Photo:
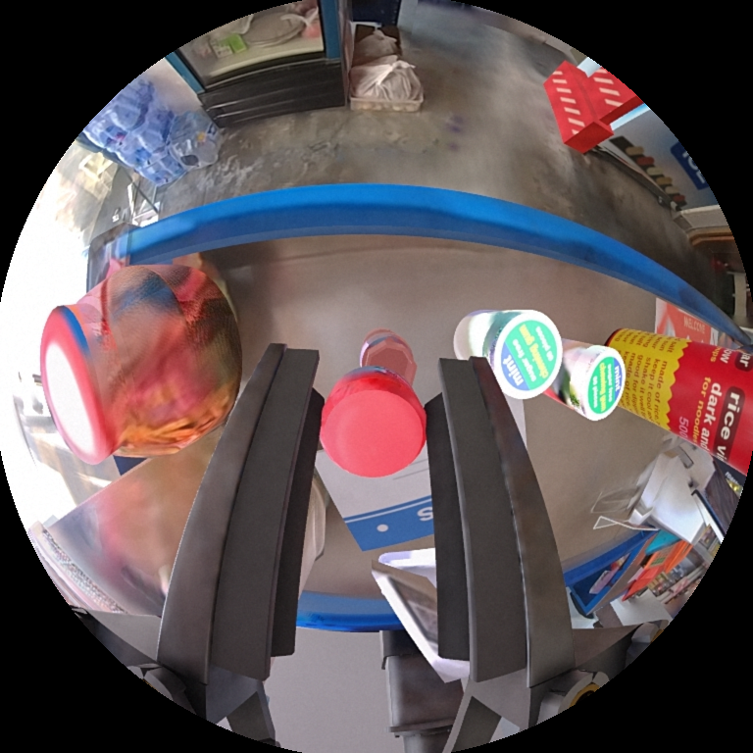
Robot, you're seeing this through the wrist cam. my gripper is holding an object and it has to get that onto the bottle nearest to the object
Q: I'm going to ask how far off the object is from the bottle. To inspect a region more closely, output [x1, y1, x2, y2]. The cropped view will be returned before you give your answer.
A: [270, 290, 460, 480]
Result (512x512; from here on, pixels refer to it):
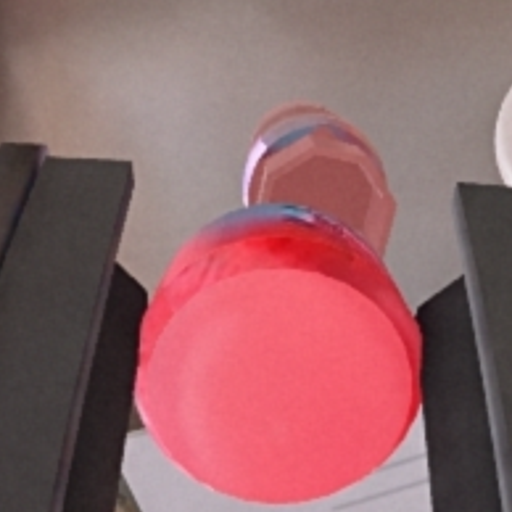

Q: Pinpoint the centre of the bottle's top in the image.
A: [326, 216]

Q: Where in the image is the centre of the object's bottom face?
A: [277, 321]

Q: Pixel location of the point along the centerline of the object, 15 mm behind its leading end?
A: [278, 376]

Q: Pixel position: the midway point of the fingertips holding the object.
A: [287, 254]

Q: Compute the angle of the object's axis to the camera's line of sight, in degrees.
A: 21

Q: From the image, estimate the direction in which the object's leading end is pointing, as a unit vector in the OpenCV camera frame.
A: [-0.02, -0.24, 0.97]

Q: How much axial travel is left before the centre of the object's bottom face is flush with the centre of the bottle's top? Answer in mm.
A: Can't tell exactly when looking along the axis: probably 25 to 37 mm. A look from the side would settle it.

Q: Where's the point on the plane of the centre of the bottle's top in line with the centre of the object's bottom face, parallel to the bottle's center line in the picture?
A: [273, 248]

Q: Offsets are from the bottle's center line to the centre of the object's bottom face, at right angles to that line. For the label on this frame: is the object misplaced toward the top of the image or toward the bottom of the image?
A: Bottom

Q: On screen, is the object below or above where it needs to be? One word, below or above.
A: below

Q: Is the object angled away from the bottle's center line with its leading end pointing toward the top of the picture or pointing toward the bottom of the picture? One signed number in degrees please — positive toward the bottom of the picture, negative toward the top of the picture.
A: 0
